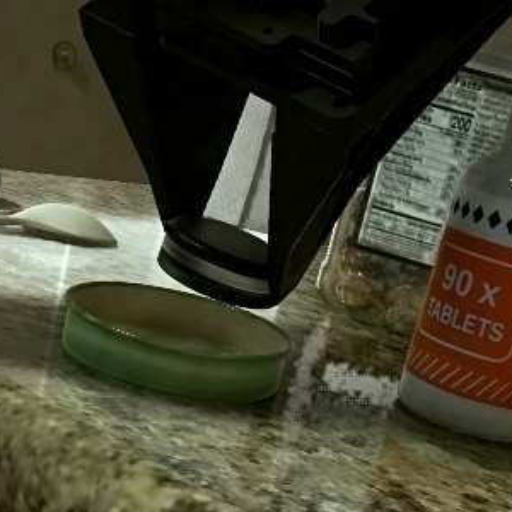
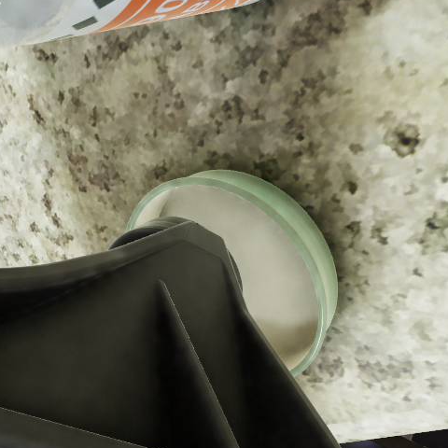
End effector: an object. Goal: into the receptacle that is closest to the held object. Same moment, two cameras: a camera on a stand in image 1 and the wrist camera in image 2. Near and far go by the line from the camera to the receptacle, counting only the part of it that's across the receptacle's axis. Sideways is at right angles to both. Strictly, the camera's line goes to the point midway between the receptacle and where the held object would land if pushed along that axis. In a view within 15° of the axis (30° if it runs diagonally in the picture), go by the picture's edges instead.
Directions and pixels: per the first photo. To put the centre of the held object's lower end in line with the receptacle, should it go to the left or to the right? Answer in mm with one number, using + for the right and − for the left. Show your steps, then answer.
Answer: Leading end at [216, 281], receptacle at [182, 316]
Gap along the axis ≈ 12.5 mm
Pushed straight in, it lands at [208, 318]
Its miss has a component of 25.9 px to the right
Scale that way ≈ 3.16 px/mm
Offset = 25.9 / 3.16 = 8.2 mm
Final answer: -8.2

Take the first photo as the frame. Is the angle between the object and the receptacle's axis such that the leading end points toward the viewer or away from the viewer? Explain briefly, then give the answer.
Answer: If it were straight, the object would be seen about 79° from end-on
It's seen about 74° from end-on
Its back end leans 79 - 74 = 5° toward the viewer, so its leading end points away from the viewer
Final answer: Away

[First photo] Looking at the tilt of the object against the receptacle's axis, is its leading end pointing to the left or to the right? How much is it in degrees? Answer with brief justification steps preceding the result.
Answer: Leading end at [216, 281]
10 mm back along its center line: [227, 252]
If it were straight, that would be at [223, 250]
The difference has a component of 4.1 px to the right
At about 3.19 px/mm, that's 4.1 / 3.19 = 1.3 mm
Its back end leans asin(1.3 / 10) = 7° that way, so its leading end points to the left
Final answer: Left, 7 deg

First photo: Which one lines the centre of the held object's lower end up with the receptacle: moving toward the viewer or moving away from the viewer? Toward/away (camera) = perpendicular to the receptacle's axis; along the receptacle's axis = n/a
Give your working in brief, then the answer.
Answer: The first photo: leading end at [216, 281], receptacle at [182, 316]
The second photo: leading end at [180, 281], receptacle at [211, 290]
Let g be the gap along the axis, d the offset away from the first photo's camera, and s the offset to the right in the first photo
s ≈ 8.2 mm
In the first photo it looks 13.2 mm out along the axis: 0.97 g + 0.23 d = 13.2
In the second photo it looks -8.1 mm across the axis (down is positive): -0.87 d - 0.49 s = -8.1
Solving: g = 12.5 mm, d = 4.7 mm
Final answer: Toward
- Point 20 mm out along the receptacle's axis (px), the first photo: [195, 254]
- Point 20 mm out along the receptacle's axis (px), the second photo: [175, 321]
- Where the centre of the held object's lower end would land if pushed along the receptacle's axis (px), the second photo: [202, 263]

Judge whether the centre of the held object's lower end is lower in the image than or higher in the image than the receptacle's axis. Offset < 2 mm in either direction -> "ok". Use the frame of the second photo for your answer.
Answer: Higher
